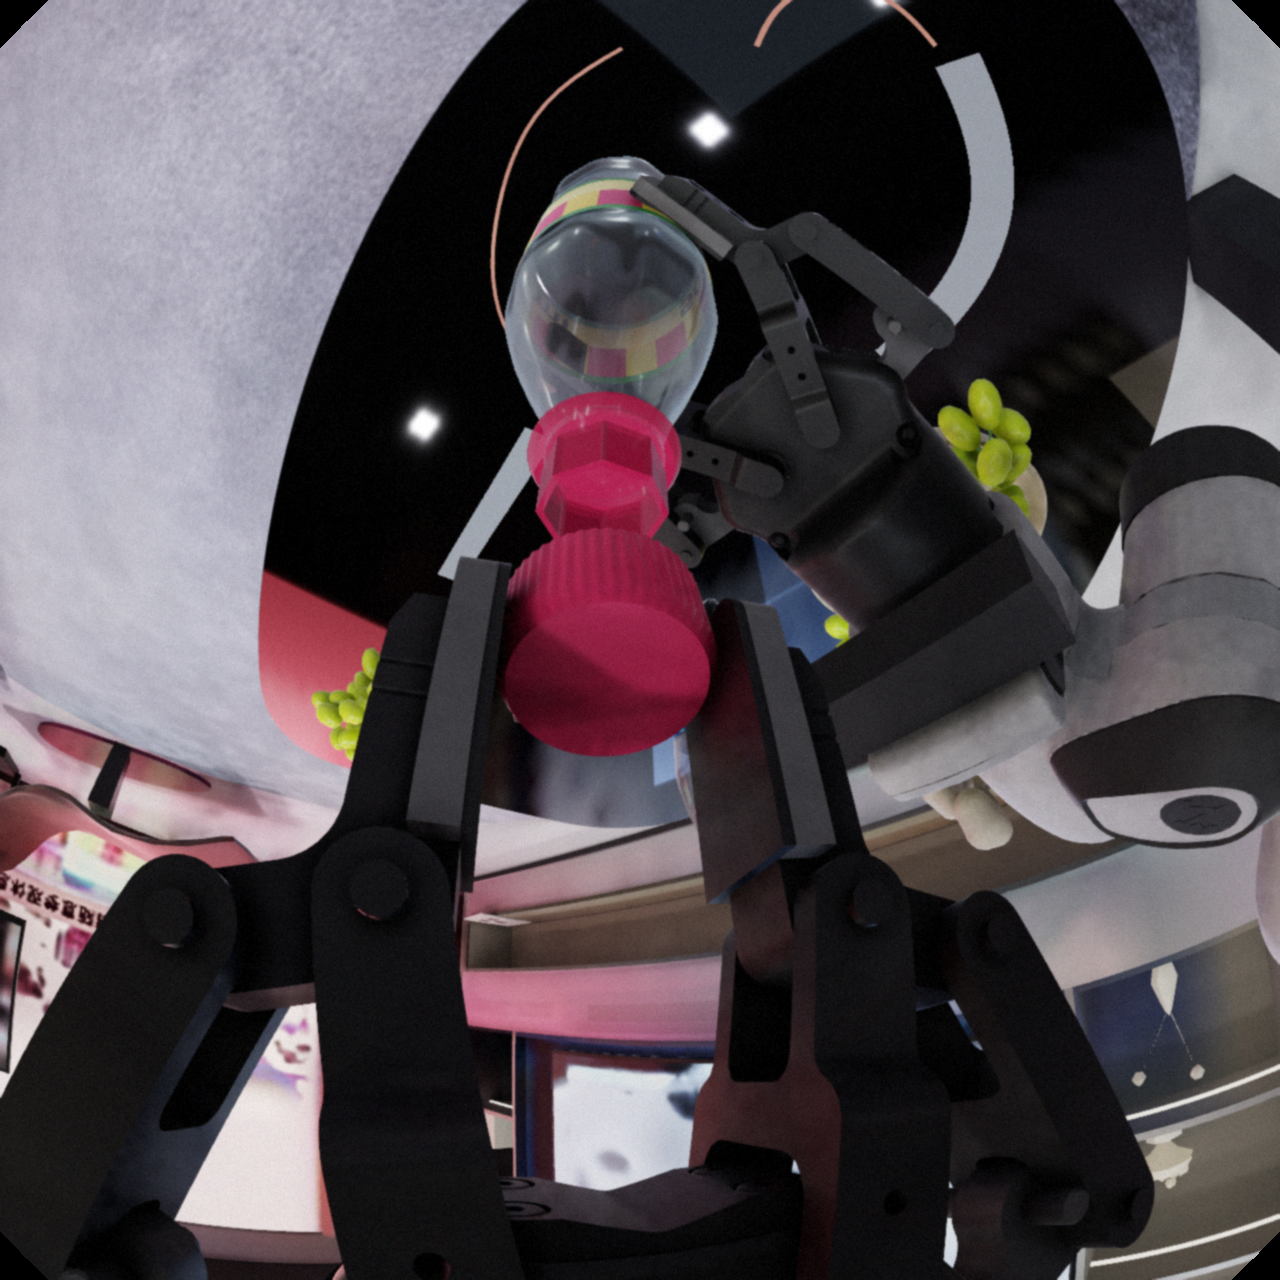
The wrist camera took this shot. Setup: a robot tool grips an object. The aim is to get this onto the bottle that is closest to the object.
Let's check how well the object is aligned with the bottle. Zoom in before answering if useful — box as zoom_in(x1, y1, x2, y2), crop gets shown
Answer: zoom_in(410, 340, 850, 780)
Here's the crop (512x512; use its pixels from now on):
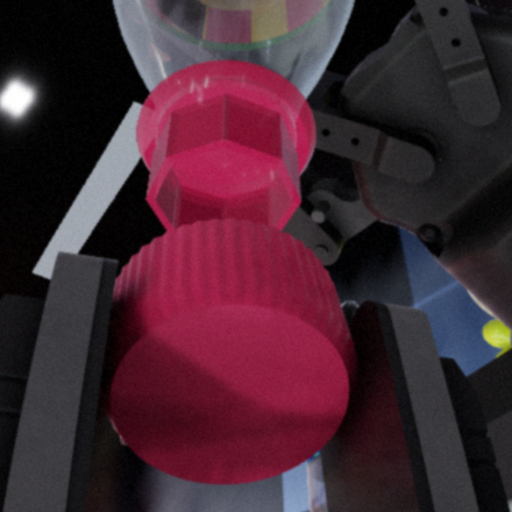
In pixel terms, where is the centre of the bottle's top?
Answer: (224,200)
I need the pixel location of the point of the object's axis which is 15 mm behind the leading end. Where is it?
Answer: (230,399)
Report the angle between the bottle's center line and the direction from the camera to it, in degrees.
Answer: 42.9°
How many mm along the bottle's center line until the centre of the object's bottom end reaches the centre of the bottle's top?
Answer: 28.2 mm
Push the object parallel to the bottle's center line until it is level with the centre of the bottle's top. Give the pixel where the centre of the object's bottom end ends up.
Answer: (226,178)
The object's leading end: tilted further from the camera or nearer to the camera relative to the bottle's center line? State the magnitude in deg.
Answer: Further, 17.5°
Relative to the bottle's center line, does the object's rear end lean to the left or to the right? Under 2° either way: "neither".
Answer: Right
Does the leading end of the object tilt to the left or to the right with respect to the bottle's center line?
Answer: Left
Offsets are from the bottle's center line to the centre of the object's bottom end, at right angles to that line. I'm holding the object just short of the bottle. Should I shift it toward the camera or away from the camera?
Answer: I should shift it away from the camera.
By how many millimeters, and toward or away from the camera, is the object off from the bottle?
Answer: 4.7 mm toward the camera.
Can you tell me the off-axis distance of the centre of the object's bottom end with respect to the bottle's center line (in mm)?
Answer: 4.7 mm
